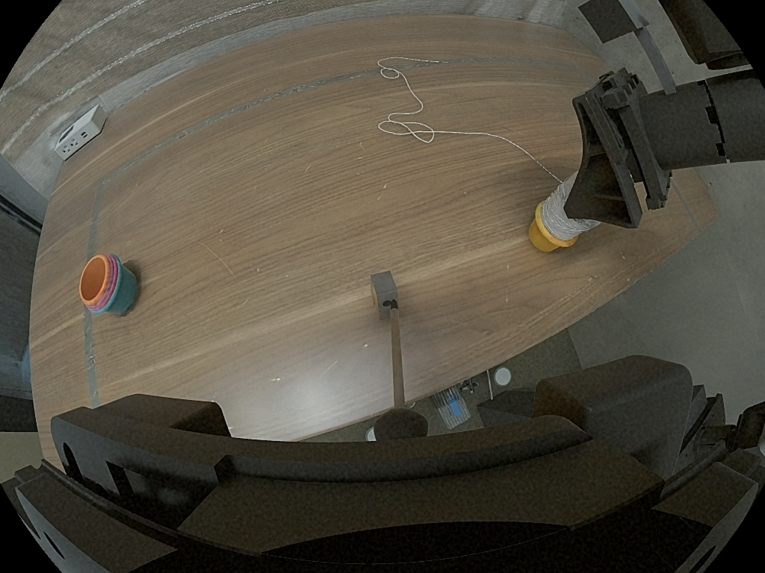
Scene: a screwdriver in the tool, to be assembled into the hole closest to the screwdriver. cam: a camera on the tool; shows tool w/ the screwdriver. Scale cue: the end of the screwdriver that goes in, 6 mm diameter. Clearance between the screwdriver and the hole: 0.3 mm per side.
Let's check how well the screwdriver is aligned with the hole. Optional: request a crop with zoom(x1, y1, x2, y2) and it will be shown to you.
zoom(340, 250, 440, 350)
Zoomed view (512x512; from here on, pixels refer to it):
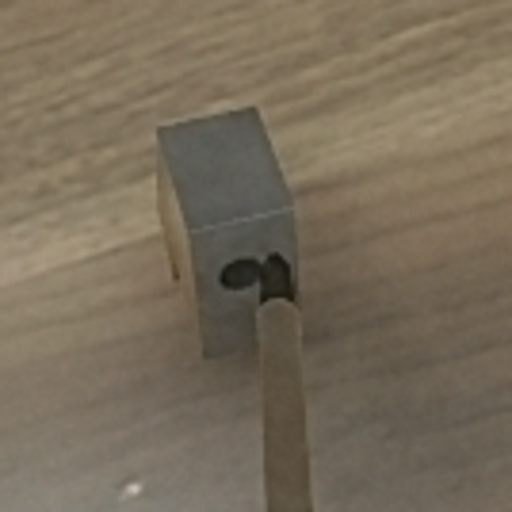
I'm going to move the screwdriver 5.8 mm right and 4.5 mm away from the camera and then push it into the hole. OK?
No. That move goes the wrong way. Tilt the screwdriver's tail end 10° right and 13° away from the camera, pivoting on its leading end. Shift the screwdriver 5.8 mm left and 4.5 mm away from the camera. Then guide it straight in.
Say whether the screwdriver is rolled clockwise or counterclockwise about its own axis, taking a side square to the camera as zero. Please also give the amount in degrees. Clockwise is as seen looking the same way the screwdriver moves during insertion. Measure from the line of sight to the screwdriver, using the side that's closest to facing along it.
Unclear from this view: probably between 17° clockwise and 19° counterclockwise. I'd look again from closer, or from another side.
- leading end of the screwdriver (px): [274, 256]
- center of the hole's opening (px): [241, 274]
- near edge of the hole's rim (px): [236, 260]
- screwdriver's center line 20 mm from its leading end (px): [279, 341]
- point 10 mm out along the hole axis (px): [256, 321]
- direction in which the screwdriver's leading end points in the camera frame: [0.00, -0.57, 0.82]
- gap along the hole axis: 2.6 mm
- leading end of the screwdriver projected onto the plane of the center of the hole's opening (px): [270, 244]
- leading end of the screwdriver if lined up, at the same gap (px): [245, 286]
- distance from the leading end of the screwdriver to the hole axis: 7.4 mm
